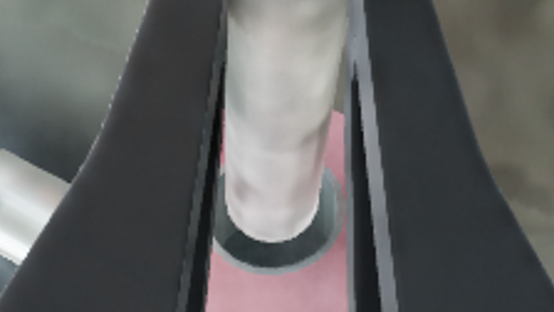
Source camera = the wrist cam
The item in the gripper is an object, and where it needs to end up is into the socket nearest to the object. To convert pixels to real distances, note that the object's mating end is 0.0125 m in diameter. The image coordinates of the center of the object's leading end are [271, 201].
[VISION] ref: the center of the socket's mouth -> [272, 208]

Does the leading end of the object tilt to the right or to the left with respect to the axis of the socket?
Left
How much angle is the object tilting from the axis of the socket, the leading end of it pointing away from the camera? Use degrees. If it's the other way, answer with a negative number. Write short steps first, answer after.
If it were straight, the object would be seen about 29° from end-on
It's seen about 19° from end-on
Its tail end leans 29 - 19 = 10° nearer to the camera, so its leading end points further from the camera
Answer: +10
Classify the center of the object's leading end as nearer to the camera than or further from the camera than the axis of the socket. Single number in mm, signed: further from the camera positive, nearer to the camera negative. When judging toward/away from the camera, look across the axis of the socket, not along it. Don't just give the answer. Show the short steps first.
Leading end at [271, 201], socket at [272, 208]
Gap along the axis ≈ 2.7 mm
Pushed straight in, it lands at [272, 210]
Its miss has a component of 1.9 px nearer to the camera
Scale that way ≈ 6.38 px/mm
Offset = 1.9 / 6.38 = 0.3 mm
Answer: -0.3
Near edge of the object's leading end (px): [274, 245]
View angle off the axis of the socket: 29 degrees
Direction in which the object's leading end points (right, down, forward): [-0.07, 0.43, 0.90]
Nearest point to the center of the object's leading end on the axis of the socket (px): [271, 199]
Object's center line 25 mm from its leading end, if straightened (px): [265, 102]
